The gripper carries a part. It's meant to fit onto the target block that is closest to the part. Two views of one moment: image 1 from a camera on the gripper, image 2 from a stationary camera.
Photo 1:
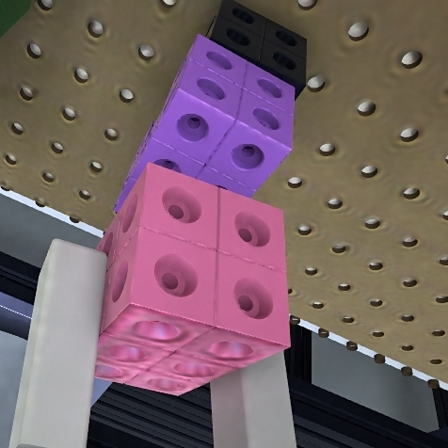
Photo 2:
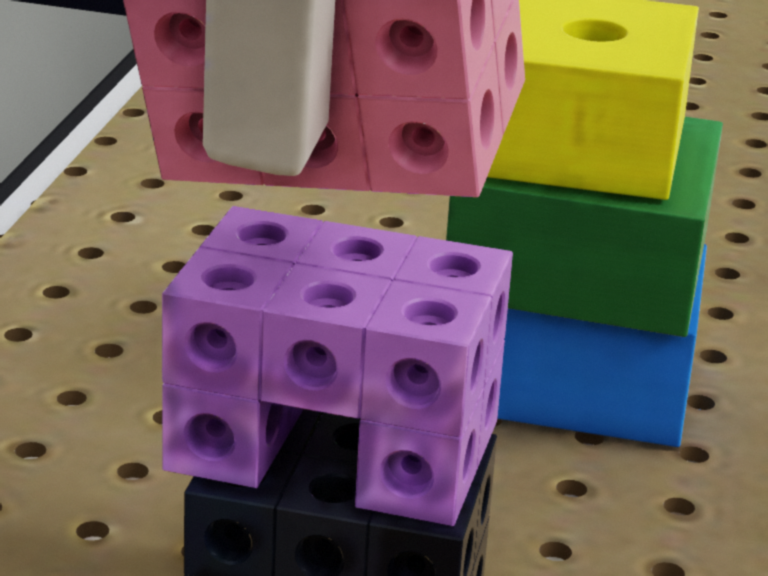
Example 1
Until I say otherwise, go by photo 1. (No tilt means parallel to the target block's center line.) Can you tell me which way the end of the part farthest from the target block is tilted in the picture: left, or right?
Right
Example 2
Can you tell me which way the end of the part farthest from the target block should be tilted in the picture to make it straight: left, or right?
Left
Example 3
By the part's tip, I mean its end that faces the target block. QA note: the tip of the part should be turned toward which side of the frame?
Right
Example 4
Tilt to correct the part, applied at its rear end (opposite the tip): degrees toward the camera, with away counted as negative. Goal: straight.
10°
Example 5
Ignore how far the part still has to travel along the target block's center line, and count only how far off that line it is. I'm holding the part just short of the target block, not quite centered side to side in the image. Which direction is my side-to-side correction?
Rightward.
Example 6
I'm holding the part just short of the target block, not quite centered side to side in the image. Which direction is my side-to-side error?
Leftward.
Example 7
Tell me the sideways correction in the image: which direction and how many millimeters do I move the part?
Right, 1.7 mm
